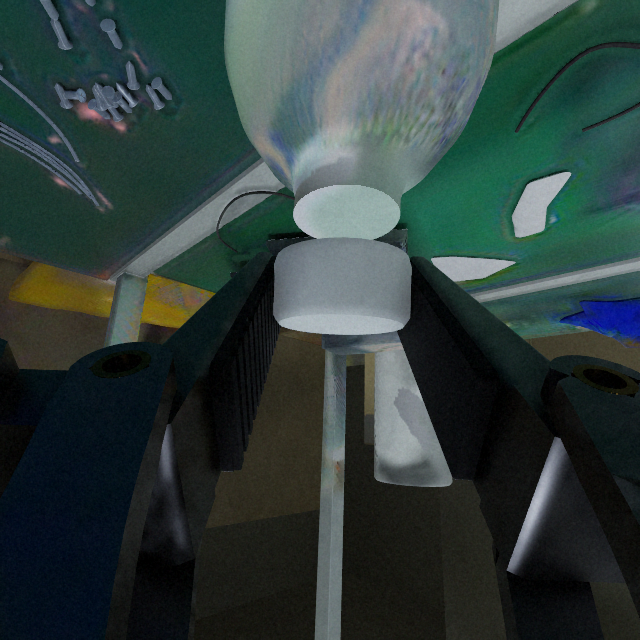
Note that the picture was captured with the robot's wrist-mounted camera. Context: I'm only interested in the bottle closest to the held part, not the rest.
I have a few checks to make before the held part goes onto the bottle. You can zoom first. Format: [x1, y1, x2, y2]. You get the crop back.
[320, 160, 570, 410]
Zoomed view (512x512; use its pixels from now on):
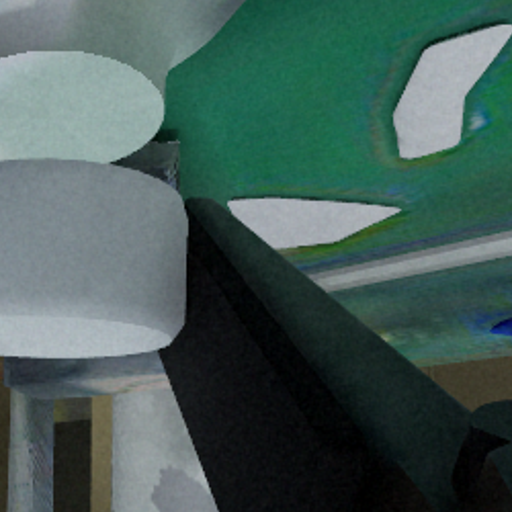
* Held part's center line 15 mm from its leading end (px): [42, 324]
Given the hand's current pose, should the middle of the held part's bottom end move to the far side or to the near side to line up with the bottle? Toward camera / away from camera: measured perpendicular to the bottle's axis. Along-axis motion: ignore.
Far side
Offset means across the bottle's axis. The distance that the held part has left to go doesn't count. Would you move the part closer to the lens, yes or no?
No
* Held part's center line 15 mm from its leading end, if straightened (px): [42, 321]
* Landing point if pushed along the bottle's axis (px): [47, 110]
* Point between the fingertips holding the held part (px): [40, 266]
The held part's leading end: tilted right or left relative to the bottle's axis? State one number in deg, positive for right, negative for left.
0
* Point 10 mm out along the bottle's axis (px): [52, 184]
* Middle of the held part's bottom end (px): [45, 211]
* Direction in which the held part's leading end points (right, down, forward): [0.03, -0.98, 0.17]
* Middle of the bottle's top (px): [53, 118]
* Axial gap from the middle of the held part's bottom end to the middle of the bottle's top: 14.9 mm
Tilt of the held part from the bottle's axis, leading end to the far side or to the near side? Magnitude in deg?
Near side, 6°
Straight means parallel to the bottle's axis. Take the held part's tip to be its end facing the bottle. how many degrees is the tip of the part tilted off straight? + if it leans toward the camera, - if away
+6°
